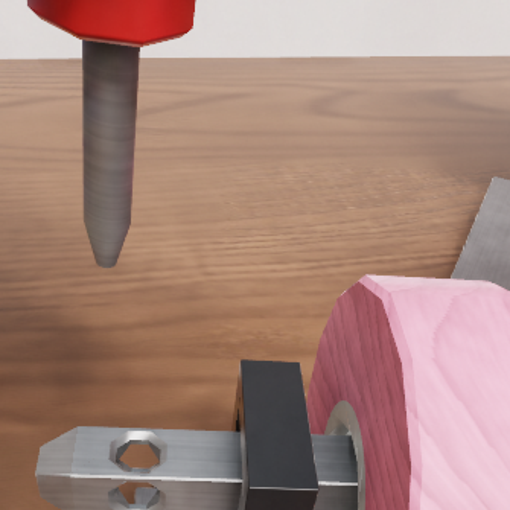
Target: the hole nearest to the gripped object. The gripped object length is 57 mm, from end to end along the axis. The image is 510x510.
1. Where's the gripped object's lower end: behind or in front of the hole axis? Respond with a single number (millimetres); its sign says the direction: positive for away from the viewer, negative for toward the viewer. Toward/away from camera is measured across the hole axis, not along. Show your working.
Leading end at (106, 264), hole at (138, 451)
Gap along the axis ≈ 31.6 mm
Pushed straight in, it lands at (115, 440)
Its miss has a component of 11.8 px away from the viewer
Scale that way ≈ 4.54 px/mm
Offset = 11.8 / 4.54 = 2.6 mm
Final answer: 2.6

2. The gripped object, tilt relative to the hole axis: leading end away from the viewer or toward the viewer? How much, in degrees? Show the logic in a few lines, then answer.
If it were straight, the gripped object would be seen about 58° from end-on
It's seen about 56° from end-on
Its top leans 58 - 56 = 2° toward the viewer, so its leading end points away from the viewer
Final answer: 2° away

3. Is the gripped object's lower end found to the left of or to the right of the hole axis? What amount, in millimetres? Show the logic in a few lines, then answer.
Leading end at (106, 264), hole at (138, 451)
Gap along the axis ≈ 31.6 mm
Pushed straight in, it lands at (115, 440)
Its miss has a component of 22.5 px to the left
Scale that way ≈ 6.34 px/mm
Offset = 22.5 / 6.34 = 3.5 mm
Final answer: 3.5 mm left

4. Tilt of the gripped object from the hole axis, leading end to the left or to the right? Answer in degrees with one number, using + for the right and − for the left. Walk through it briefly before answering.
Leading end at (106, 264)
20 mm back along its center line: (110, 95)
If it were straight, that would be at (96, 91)
The difference has a component of 13.2 px to the right
At about 9.8 px/mm, that's 13.2 / 9.8 = 1.3 mm
Its top leans asin(1.3 / 20) = 4° that way, so its leading end points to the left
Final answer: -4
